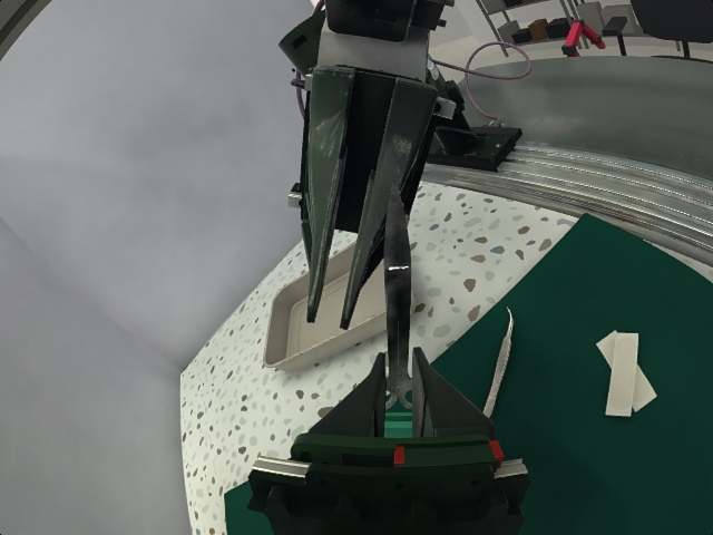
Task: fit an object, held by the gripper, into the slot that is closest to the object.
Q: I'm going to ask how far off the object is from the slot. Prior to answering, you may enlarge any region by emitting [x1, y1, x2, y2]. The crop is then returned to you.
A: [200, 110, 550, 460]
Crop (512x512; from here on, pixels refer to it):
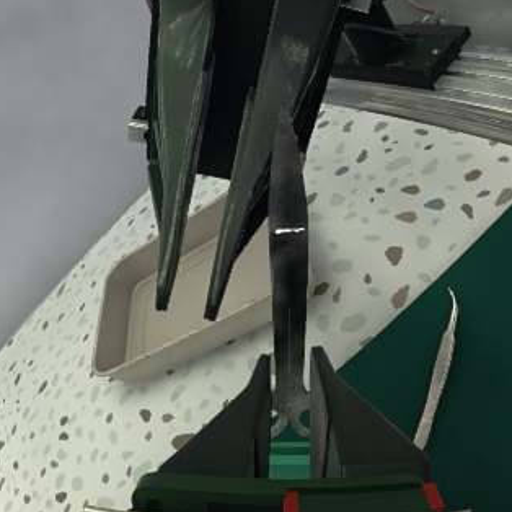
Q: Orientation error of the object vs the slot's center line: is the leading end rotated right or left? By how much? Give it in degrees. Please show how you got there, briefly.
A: Leading end at (288, 438)
50 mm back along its center line: (289, 354)
If it were straight, that would be at (291, 360)
The difference has a component of 2.2 px left
At about 2.75 px/mm, that's 2.2 / 2.75 = 0.8 mm
Its rear end leans asin(0.8 / 50) = 1° that way, so its leading end points right
Answer: 1° right
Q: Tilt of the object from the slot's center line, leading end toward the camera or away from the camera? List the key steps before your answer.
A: Leading end at (288, 438)
50 mm back along its center line: (289, 354)
If it were straight, that would be at (291, 360)
The difference has a component of 5.9 px away from the camera
At about 1.93 px/mm, that's 5.9 / 1.93 = 3.1 mm
Its rear end leans asin(3.1 / 50) = 4° that way, so its leading end points toward the camera
Answer: toward
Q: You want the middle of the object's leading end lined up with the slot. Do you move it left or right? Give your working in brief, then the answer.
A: Leading end at (288, 438), slot at (315, 450)
Gap along the axis ≈ 5.3 mm
Pushed straight in, it lands at (288, 445)
Its miss has a component of 27.3 px left
Scale that way ≈ 2.26 px/mm
Offset = 27.3 / 2.26 = 12.1 mm
Answer: right
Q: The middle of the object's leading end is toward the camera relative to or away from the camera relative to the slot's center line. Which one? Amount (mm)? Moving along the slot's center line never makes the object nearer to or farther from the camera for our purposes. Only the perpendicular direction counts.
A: 2.3 mm away
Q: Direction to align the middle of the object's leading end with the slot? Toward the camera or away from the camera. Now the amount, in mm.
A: 2.3 mm toward
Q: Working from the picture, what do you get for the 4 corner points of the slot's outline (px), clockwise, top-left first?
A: (252, 446), (376, 443), (377, 451), (251, 455)
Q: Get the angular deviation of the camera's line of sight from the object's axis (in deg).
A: 38
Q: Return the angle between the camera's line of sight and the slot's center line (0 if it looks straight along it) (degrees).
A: 33
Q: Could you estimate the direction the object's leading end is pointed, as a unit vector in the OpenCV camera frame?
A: [0.08, 0.90, 0.42]
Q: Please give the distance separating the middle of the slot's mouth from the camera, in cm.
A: 20.6 cm
